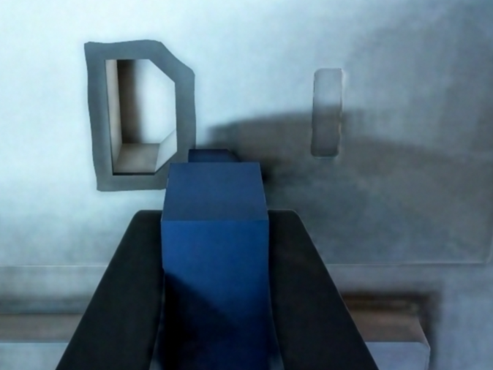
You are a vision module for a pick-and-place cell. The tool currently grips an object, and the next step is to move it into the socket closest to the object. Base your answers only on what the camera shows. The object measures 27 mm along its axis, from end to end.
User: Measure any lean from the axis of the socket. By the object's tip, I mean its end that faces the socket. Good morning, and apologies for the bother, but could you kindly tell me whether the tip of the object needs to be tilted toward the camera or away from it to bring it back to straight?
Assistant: Toward

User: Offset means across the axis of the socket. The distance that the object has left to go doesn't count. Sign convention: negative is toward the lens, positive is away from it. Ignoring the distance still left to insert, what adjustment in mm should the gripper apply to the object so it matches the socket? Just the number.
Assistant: -11.4

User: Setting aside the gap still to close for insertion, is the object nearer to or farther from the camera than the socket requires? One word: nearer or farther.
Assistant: farther

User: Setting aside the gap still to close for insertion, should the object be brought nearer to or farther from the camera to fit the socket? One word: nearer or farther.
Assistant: nearer

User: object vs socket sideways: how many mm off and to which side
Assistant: 12.1 mm, right

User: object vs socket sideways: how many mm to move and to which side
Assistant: 12.1 mm, left

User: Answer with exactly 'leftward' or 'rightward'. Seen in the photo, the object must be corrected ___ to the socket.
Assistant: leftward
